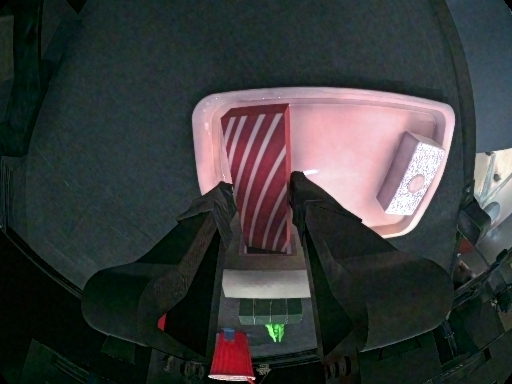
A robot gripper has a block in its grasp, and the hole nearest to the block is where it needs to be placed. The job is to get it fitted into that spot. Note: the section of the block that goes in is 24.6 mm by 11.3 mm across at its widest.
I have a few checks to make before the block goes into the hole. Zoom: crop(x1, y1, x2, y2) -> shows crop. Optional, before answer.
crop(170, 70, 400, 300)
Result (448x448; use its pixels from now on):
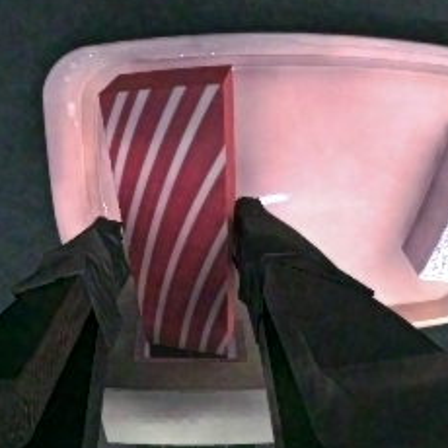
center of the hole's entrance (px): (190, 340)
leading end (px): (190, 335)
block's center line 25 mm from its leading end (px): (183, 274)
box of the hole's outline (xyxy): [144, 323, 237, 357]
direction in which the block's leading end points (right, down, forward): [0.11, 0.78, 0.61]
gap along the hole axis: 1.9 mm
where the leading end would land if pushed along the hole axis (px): (190, 339)
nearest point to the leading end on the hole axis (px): (190, 336)
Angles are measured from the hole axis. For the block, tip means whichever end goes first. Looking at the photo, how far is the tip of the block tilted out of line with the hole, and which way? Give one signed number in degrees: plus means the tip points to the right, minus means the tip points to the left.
5.8°
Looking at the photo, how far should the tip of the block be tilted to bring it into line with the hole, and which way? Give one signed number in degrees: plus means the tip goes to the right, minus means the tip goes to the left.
-5.8°
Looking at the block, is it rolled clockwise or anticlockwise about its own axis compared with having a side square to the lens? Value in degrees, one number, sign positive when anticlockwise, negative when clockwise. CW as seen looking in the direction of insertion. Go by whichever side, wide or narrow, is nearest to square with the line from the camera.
-19.3
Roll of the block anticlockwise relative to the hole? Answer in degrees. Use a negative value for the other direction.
-15.4
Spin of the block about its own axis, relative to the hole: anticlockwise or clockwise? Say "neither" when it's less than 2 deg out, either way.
clockwise
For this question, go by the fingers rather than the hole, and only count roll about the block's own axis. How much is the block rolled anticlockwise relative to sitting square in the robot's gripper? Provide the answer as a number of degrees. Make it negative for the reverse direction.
-15.3
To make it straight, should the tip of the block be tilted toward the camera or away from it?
The tip should be tilted 2.5° toward the camera.
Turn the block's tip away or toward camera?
toward
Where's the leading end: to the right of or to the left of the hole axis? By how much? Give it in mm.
0.0 mm
